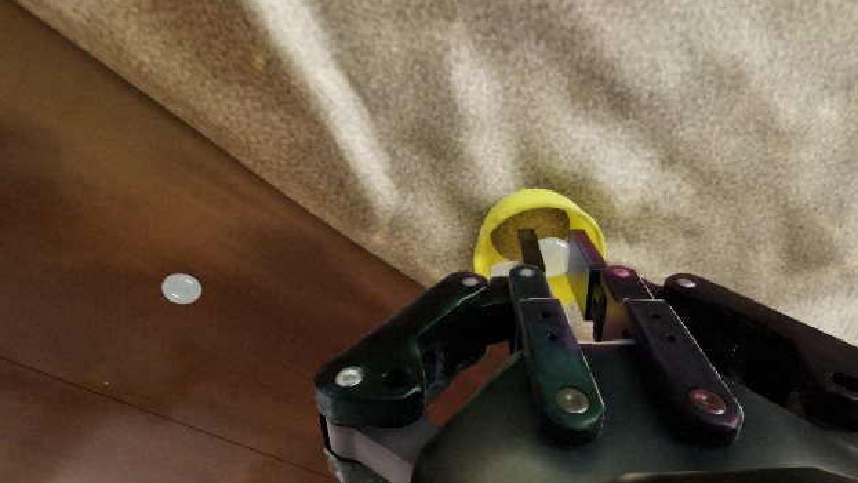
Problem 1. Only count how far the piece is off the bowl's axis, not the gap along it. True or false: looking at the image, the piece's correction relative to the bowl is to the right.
False

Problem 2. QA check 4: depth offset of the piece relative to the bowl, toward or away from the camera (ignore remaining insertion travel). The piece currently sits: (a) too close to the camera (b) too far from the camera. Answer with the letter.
a

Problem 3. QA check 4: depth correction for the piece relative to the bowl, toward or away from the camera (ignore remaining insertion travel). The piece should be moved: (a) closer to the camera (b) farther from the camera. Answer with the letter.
b
